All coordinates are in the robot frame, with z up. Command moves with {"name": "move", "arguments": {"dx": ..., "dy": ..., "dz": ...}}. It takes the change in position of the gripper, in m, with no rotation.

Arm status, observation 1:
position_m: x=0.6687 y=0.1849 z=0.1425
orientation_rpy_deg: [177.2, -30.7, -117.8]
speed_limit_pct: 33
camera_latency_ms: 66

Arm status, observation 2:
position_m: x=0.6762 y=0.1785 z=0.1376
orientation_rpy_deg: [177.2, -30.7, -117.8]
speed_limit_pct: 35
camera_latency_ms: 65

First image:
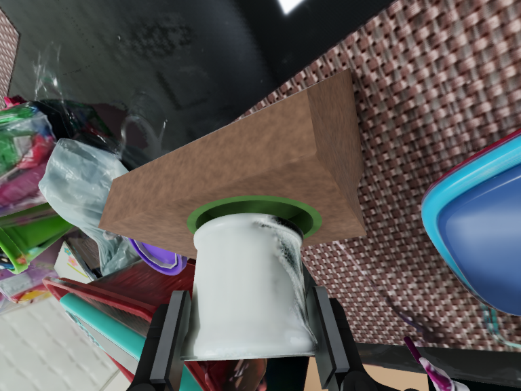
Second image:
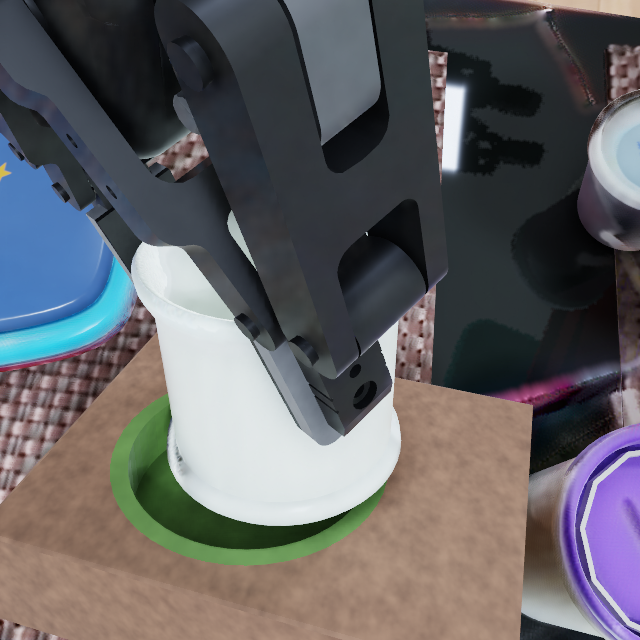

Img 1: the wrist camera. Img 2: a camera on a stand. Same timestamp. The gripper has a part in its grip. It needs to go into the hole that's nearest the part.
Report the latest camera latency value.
65 ms
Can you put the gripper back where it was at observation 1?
{"name": "move", "arguments": {"dx": -0.0075, "dy": 0.0064, "dz": 0.0049}}
